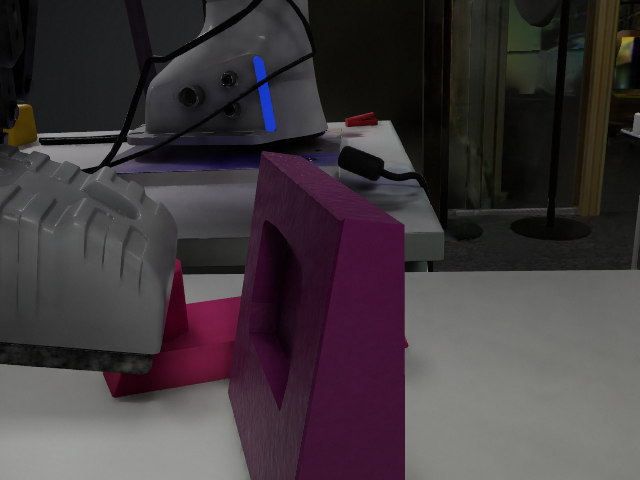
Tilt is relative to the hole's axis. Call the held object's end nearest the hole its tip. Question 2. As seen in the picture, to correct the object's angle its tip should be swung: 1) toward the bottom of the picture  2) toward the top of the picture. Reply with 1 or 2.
2
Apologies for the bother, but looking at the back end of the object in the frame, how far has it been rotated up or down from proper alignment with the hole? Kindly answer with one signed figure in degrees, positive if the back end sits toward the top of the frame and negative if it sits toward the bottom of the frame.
+2°
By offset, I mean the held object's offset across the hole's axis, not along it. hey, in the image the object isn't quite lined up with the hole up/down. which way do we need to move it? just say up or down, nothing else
down
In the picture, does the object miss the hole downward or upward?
It misses upward in the picture.
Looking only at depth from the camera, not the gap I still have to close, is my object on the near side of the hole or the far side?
It's on the far side.
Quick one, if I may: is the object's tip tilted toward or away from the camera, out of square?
Toward
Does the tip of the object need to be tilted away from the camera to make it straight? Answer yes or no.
yes
